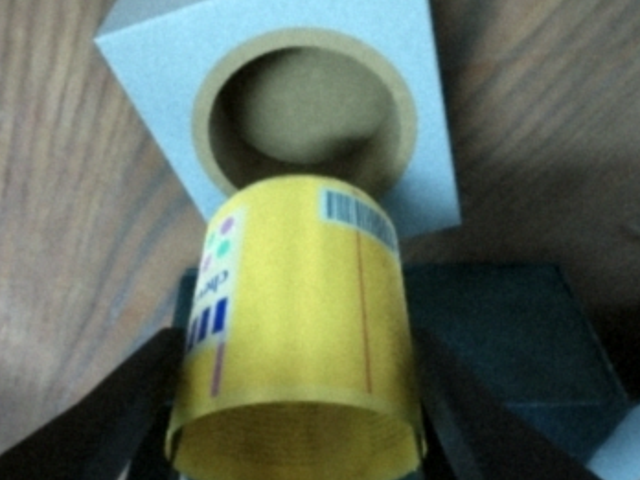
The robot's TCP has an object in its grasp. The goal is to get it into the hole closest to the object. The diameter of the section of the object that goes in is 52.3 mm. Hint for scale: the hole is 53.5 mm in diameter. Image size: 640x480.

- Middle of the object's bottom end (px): (302, 237)
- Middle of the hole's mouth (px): (305, 140)
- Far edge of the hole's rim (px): (304, 215)
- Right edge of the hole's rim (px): (400, 143)
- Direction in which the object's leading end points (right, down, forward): [-0.02, -0.80, 0.61]
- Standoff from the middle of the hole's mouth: 20.3 mm
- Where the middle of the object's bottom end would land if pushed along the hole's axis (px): (302, 192)
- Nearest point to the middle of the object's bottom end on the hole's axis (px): (305, 185)

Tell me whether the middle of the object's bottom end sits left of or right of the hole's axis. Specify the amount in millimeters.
Left, 0.7 mm

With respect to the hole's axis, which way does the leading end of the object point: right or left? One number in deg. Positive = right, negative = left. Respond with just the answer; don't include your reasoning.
1

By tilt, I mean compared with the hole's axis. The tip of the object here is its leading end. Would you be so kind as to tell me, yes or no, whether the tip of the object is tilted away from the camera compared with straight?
No

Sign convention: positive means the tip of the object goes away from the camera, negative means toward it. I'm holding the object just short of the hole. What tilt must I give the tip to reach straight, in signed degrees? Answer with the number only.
4

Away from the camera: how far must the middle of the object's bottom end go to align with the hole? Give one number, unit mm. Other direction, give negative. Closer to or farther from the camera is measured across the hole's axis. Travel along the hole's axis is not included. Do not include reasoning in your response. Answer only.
-17.9

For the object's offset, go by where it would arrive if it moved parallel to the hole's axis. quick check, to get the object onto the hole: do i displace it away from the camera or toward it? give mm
toward the camera, 17.9 mm
